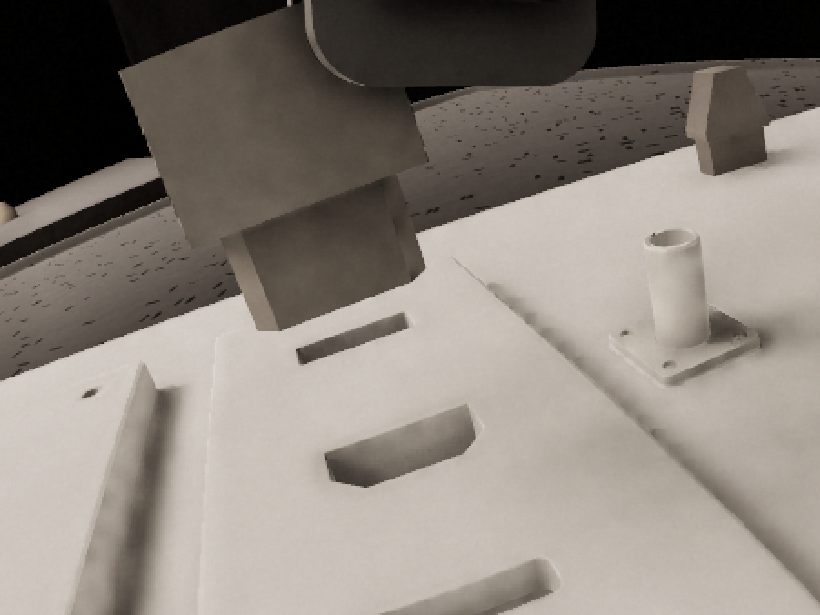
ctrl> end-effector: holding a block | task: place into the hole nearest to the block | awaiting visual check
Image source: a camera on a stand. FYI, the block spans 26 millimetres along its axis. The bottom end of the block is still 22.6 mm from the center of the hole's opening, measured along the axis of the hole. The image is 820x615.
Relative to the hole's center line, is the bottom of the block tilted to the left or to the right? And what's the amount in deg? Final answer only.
right, 1°
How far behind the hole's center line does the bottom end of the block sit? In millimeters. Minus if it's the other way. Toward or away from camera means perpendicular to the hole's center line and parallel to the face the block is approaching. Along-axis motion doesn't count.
-7.0
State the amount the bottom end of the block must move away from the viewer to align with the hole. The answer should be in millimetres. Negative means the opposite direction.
7.0
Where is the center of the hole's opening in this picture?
[405, 447]
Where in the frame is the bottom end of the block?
[339, 293]
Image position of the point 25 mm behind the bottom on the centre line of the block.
[245, 37]
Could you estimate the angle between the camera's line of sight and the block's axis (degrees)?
71°
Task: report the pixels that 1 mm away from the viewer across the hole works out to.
4.5
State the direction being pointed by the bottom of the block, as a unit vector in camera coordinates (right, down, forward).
[0.34, 0.87, 0.36]
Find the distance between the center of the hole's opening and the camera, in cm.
8.3 cm
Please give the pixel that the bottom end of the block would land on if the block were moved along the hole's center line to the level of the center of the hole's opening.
[401, 484]
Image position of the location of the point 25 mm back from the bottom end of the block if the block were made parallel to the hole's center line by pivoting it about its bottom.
[251, 35]
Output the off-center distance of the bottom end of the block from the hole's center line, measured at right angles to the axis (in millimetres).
7.1 mm
